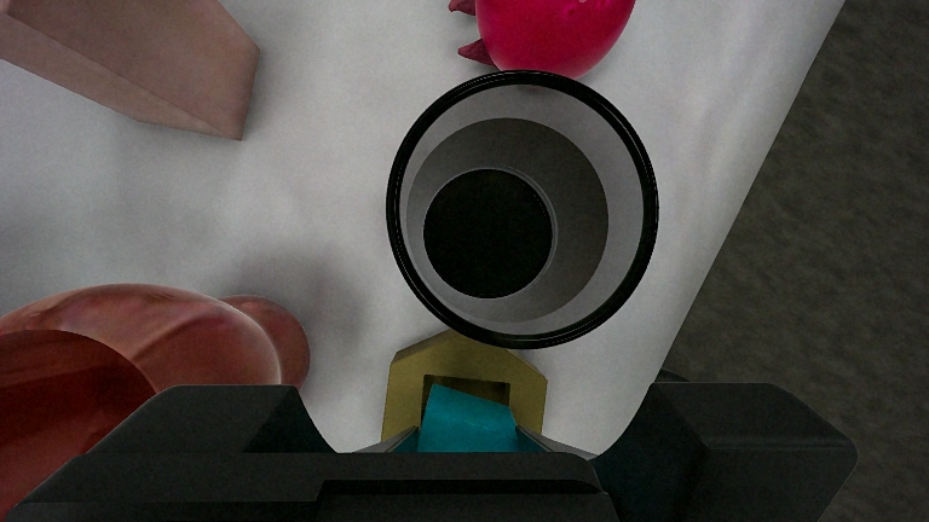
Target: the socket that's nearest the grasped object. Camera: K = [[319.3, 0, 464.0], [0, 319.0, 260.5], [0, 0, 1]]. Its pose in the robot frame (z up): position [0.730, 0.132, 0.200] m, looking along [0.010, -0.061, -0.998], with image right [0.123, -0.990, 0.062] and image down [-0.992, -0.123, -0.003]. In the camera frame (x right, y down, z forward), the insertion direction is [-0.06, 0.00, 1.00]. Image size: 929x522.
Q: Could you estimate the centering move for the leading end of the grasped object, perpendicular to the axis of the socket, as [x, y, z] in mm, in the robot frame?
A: [4.9, -1.0, 0.0]

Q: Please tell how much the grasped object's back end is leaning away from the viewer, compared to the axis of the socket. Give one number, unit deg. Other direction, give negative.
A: -4

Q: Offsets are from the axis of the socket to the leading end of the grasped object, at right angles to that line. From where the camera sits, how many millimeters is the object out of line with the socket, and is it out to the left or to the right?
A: 2 mm, to the left

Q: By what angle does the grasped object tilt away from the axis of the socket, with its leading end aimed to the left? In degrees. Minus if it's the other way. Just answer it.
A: -1

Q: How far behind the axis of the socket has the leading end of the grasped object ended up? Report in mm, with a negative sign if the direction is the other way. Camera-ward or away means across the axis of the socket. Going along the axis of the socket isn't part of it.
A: 5

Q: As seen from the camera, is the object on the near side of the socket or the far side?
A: far

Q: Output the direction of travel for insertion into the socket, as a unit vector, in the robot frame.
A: [0.00, 0.00, -1.00]

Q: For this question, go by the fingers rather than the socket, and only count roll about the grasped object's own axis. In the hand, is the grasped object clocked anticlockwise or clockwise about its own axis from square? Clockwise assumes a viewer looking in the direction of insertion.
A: clockwise

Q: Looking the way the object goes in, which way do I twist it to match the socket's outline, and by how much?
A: Counterclockwise, 11°

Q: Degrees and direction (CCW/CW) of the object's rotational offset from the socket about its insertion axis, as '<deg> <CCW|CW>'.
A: 11 CW

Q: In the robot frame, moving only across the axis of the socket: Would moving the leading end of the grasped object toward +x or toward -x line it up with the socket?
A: +x

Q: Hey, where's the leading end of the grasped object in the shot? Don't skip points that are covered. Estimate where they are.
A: (462, 430)

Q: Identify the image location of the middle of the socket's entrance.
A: (464, 418)

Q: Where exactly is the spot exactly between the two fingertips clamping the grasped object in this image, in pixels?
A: (464, 433)

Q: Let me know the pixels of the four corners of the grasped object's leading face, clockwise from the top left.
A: (433, 381), (513, 407), (491, 480), (410, 455)

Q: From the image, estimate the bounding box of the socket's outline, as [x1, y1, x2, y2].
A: [414, 374, 514, 462]

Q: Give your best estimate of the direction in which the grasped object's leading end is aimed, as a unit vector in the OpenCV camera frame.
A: [-0.04, 0.08, 1.00]

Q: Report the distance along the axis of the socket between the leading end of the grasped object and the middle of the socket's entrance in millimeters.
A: 3 mm

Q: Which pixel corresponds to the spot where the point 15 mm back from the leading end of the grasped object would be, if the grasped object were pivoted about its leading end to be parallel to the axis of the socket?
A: (463, 447)

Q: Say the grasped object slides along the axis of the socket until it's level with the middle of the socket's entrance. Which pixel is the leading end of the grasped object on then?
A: (461, 427)
